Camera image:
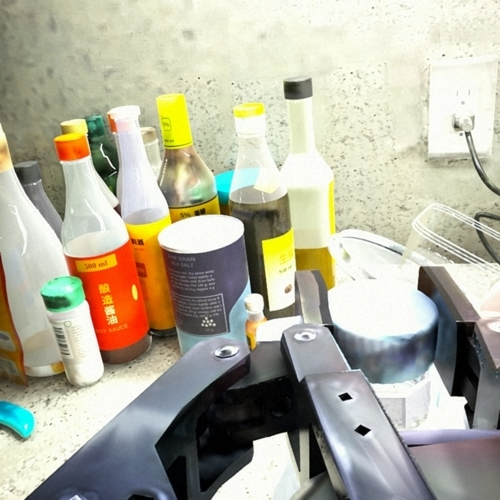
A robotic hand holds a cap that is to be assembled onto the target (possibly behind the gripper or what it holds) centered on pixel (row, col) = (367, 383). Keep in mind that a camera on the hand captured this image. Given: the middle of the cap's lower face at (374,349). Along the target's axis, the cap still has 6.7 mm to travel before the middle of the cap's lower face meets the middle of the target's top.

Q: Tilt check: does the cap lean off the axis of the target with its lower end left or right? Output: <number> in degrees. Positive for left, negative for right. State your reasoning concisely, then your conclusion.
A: Lower end at (374,349)
10 mm back along its center line: (377,318)
If it were straight, that would be at (374,319)
The difference has a component of 2.7 px right
At about 3.71 px/mm, that's 2.7 / 3.71 = 0.7 mm
Its upper end leans asin(0.7 / 10) = 4° that way, so its lower end points left
Final answer: +4

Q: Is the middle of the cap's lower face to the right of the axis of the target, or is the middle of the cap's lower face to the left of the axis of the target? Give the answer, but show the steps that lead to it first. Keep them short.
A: Lower end at (374,349), target at (383,367)
Gap along the axis ≈ 6.7 mm
Pushed straight on, it lands at (375,368)
Its miss has a component of 7.9 px left
Scale that way ≈ 3.55 px/mm
Offset = 7.9 / 3.55 = 2.2 mm
Final answer: Left

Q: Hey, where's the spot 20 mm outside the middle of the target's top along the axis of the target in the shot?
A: (382,308)

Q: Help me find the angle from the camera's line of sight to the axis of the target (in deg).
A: 53°

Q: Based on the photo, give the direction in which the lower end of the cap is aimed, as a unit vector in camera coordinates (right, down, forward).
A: [0.04, 0.91, 0.42]

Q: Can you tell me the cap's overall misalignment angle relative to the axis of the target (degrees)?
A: 4°
